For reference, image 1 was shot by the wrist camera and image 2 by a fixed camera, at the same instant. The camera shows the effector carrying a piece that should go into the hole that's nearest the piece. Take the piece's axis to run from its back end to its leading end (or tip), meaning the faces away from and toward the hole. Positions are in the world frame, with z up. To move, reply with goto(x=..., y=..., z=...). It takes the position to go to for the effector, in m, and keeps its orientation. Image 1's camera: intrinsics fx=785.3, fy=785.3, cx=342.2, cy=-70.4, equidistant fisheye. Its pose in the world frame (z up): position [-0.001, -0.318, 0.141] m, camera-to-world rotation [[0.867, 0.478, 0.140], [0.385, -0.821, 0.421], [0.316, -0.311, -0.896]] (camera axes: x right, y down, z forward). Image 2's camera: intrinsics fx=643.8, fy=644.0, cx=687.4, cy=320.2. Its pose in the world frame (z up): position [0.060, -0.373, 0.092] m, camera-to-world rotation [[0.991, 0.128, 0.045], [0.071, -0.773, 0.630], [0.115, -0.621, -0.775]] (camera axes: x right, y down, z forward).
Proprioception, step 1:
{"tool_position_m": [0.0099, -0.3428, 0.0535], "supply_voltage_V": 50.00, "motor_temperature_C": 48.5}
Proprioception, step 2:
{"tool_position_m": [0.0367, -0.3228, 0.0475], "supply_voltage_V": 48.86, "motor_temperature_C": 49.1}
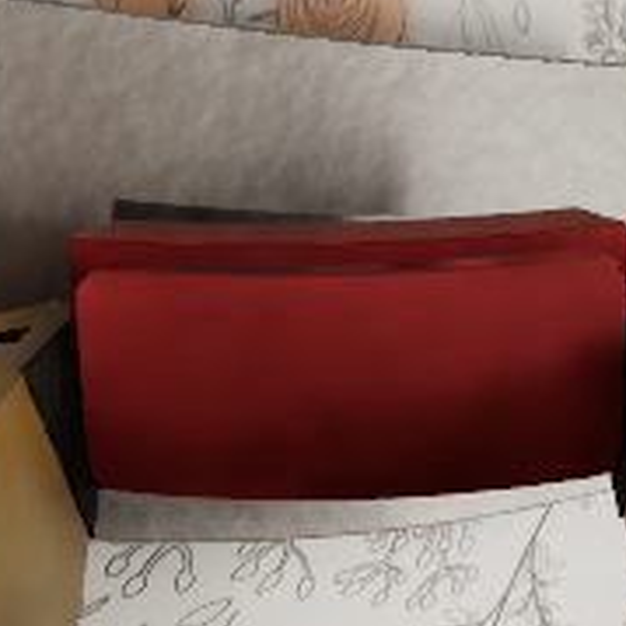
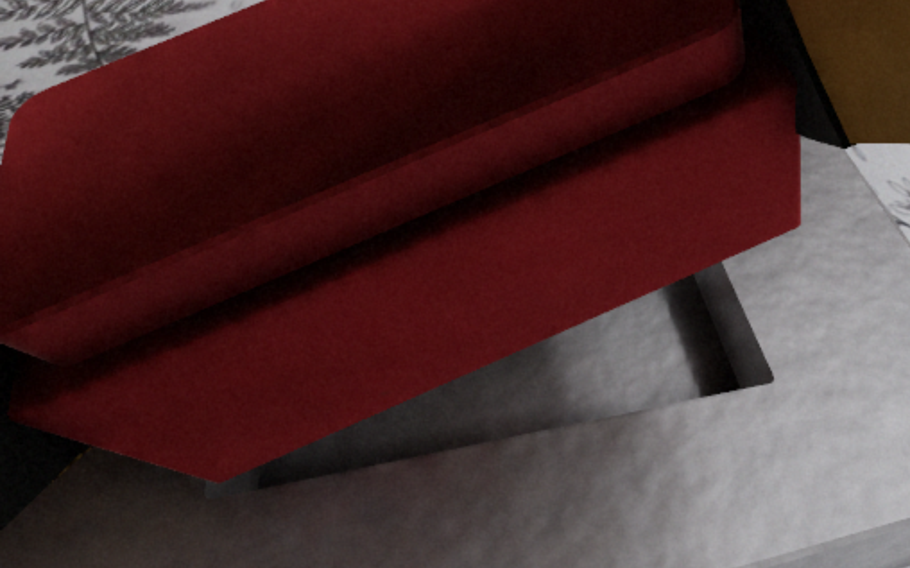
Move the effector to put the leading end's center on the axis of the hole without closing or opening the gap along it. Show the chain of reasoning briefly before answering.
Now at [0.0367, -0.3228, 0.0475]
Move by [0.0009, 0.0002, 0.0000]
x: 0.0367 + 0.0009 = 0.0376
y: -0.3228 + 0.0002 = -0.3226
z: 0.0475 + 0.0000 = 0.0475
Answer: goto(x=0.0376, y=-0.3226, z=0.0475)
